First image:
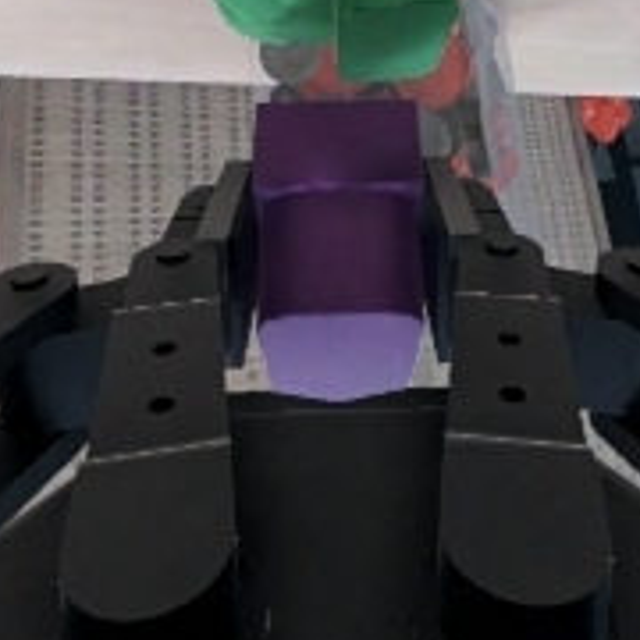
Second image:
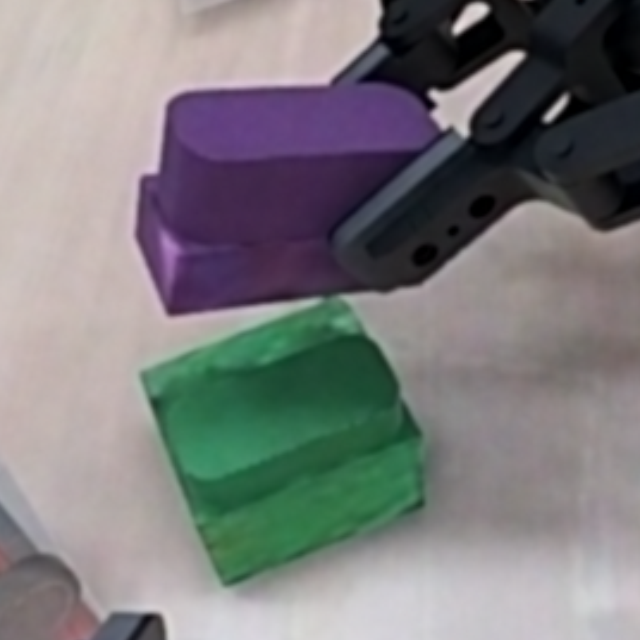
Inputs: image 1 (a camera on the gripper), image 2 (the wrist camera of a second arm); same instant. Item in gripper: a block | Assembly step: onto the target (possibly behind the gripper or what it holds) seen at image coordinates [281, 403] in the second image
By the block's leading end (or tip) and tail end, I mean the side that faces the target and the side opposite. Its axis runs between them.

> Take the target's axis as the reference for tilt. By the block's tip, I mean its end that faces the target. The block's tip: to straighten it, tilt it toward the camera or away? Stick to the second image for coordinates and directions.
Away, by 8°.
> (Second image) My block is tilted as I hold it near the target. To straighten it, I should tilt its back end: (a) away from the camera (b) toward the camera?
b
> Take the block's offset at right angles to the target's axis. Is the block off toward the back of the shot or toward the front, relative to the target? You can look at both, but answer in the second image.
Toward the back
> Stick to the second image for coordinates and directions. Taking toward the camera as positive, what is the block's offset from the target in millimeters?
-18.2 mm
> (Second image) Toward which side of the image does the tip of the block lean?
Left
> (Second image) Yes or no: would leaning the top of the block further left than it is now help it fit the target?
yes
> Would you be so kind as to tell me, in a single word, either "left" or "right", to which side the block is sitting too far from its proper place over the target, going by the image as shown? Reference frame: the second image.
right
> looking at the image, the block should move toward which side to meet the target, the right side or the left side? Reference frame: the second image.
the left side
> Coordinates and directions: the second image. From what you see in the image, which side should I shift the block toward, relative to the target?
The left
